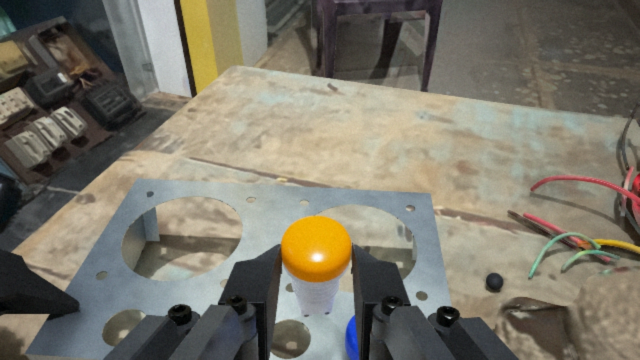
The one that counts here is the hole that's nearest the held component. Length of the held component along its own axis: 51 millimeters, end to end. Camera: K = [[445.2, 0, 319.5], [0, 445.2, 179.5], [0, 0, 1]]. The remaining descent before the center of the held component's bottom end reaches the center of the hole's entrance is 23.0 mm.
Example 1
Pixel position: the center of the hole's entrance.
(288, 338)
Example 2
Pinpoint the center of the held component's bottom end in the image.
(314, 306)
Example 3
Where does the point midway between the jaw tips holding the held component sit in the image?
(316, 247)
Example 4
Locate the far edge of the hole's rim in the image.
(288, 319)
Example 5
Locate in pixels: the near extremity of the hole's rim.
(288, 359)
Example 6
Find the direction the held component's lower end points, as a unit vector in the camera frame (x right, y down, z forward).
[-0.02, 0.71, 0.70]
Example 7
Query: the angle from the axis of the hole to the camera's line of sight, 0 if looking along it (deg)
32
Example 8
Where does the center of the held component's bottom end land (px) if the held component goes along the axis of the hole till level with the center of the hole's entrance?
(315, 334)
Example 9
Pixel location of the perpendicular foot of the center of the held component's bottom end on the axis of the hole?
(286, 309)
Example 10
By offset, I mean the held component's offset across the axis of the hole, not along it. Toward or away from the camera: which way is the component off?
Away from the camera
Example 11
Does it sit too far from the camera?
Yes.
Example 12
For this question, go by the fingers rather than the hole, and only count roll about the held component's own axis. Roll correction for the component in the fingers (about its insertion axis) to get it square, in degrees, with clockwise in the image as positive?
8°
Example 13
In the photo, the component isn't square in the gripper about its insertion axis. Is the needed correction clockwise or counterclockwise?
Clockwise
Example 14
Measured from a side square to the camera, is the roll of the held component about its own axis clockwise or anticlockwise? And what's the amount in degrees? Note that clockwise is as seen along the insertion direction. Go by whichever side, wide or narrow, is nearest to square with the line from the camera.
9° anticlockwise
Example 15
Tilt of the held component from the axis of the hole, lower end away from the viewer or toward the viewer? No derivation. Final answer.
Away
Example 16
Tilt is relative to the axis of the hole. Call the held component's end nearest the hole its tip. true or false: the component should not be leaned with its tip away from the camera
true
